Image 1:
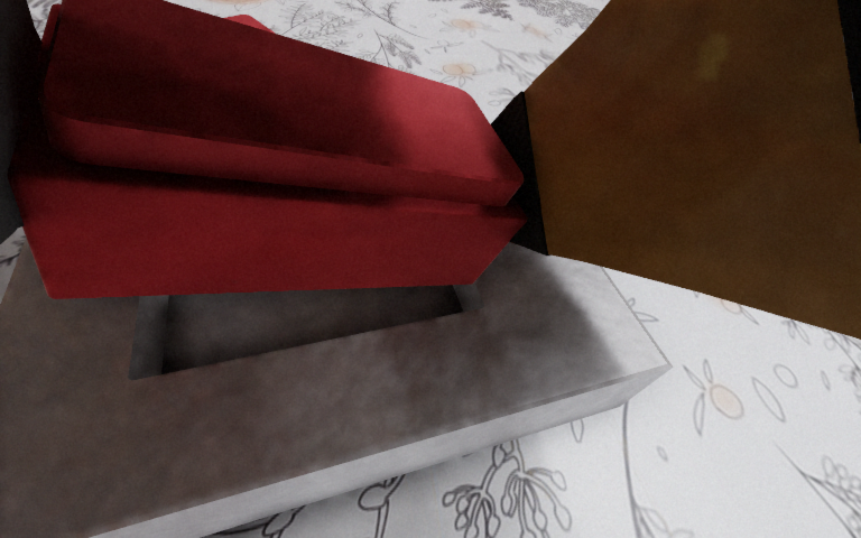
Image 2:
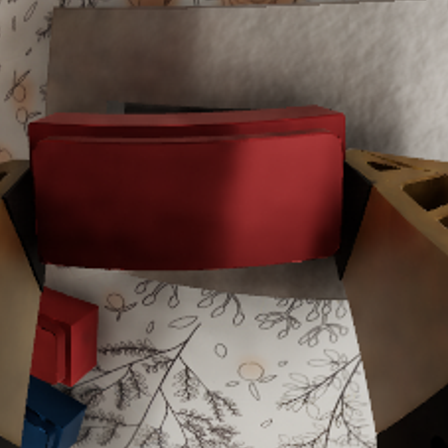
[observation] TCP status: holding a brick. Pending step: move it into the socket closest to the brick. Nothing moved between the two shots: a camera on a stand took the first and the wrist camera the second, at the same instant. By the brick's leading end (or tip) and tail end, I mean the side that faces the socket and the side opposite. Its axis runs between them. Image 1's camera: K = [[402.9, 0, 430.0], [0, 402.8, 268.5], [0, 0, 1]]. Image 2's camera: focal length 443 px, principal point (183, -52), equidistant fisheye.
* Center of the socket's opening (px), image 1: (315, 272)
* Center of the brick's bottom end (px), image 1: (301, 217)
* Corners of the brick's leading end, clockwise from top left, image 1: (76, 129), (423, 177), (474, 284), (46, 300)
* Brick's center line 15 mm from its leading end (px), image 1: (322, 150)
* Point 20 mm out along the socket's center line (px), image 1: (303, 200)
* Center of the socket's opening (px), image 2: (210, 166)
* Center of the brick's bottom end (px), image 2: (188, 177)
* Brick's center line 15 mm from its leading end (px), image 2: (188, 195)
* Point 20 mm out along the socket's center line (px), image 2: (186, 181)
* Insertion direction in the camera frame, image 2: [0.33, 0.29, 0.90]
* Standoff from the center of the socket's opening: 16.1 mm
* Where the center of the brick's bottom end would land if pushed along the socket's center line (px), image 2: (207, 166)
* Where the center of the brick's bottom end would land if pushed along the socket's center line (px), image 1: (311, 272)
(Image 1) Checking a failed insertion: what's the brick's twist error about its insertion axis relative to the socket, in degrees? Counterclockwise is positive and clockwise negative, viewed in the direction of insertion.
4°
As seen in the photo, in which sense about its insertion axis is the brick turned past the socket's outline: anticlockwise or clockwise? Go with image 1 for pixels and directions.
anticlockwise
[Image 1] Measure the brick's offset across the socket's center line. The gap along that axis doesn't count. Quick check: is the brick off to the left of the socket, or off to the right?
It's off to the left.
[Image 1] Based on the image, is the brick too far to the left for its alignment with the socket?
Yes
